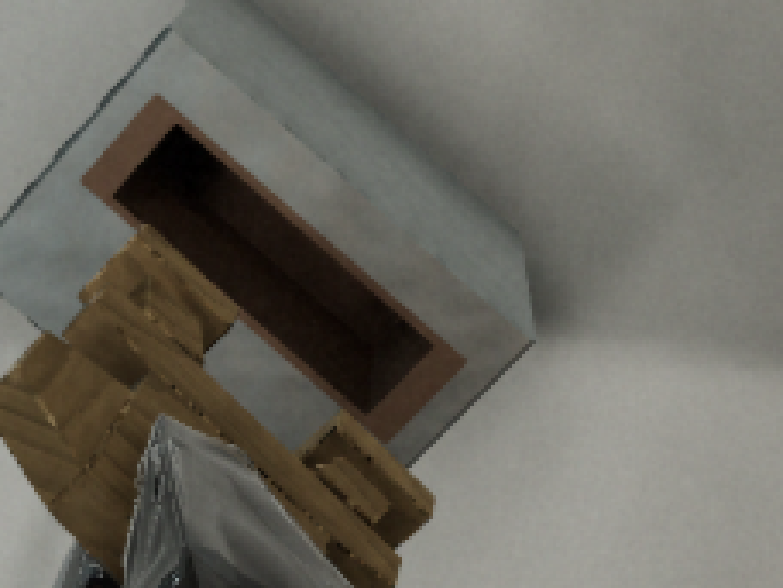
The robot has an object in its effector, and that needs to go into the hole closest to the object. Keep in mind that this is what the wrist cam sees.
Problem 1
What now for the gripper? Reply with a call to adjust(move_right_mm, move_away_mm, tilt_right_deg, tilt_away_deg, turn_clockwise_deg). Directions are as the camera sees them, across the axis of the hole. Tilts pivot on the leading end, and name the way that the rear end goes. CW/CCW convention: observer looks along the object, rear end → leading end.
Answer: adjust(-2.6, 5.1, 5, -3, -2)
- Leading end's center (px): [260, 387]
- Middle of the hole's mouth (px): [272, 270]
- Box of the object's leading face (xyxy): [88, 220, 437, 552]
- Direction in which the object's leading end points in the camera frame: [0.24, -0.23, 0.94]
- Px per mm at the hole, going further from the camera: 6.4
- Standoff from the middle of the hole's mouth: 52.3 mm
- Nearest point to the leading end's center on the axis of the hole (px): [228, 420]
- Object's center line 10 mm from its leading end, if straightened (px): [251, 424]
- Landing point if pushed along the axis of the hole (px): [298, 243]
